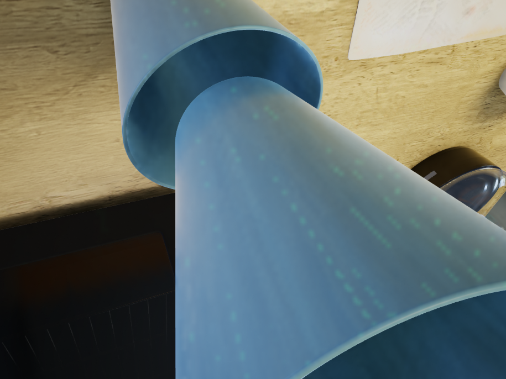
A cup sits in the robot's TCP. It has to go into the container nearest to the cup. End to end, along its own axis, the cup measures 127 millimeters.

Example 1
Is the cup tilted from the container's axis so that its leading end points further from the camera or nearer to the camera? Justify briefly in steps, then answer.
If it were straight, the cup would be seen about 49° from end-on
It's seen about 32° from end-on
Its tail end leans 49 - 32 = 17° nearer to the camera, so its leading end points further from the camera
Final answer: further
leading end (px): (240, 136)
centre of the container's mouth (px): (229, 120)
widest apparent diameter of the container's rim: 204 px
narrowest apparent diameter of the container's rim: 143 px
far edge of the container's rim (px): (258, 173)
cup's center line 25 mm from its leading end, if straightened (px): (263, 180)
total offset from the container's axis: 0.8 mm
